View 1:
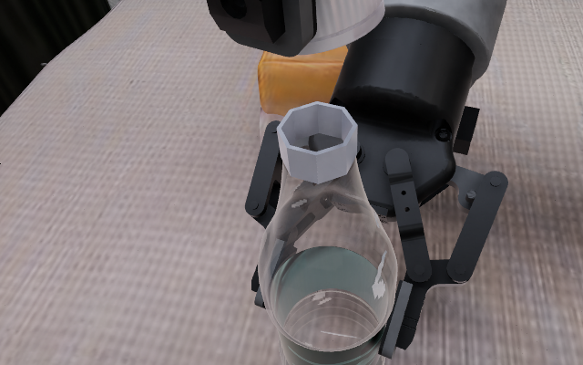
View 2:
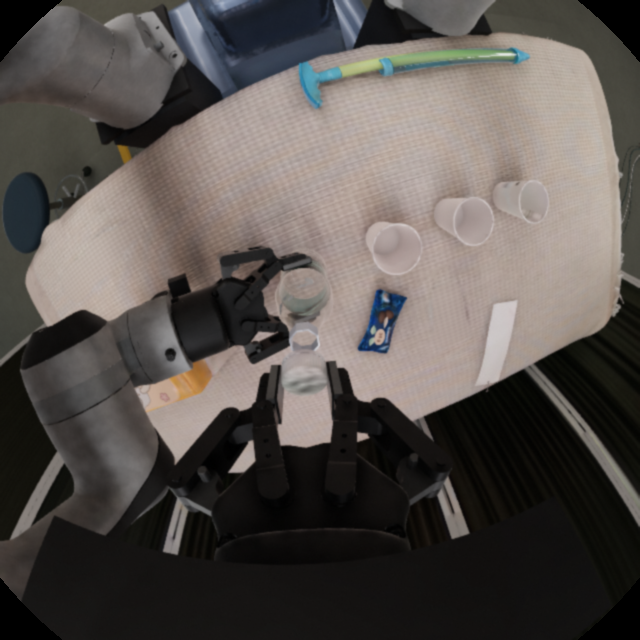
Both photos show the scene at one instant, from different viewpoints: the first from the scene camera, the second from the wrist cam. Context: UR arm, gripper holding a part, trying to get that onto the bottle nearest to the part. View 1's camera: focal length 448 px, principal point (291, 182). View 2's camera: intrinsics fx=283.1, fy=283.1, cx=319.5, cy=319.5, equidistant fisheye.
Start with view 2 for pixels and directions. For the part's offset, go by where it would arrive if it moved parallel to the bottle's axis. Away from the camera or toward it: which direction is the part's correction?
Away from the camera.

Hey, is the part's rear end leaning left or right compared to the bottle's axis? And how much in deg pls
right, 2 deg

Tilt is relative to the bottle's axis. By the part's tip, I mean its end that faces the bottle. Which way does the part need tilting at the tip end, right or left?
Right

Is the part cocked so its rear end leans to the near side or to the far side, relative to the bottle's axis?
far side

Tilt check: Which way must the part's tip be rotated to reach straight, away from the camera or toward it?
The tip must be rotated 12° away from the camera.

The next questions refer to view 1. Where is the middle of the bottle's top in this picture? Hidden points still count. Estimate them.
(316, 126)

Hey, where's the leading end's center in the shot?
(324, 23)

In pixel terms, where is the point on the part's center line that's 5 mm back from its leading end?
(319, 5)

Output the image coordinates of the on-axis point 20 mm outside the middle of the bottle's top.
(313, 74)

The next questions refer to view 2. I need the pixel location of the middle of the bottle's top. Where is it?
(304, 342)

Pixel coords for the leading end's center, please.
(303, 364)

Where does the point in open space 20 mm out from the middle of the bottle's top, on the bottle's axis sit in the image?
(304, 356)

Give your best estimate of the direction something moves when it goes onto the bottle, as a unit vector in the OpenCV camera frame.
[-0.05, -0.45, 0.89]

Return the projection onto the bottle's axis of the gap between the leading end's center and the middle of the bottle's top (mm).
36.7 mm

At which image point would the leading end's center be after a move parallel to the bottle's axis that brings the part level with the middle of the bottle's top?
(303, 338)

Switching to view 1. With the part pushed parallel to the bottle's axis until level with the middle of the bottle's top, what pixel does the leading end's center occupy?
(328, 129)
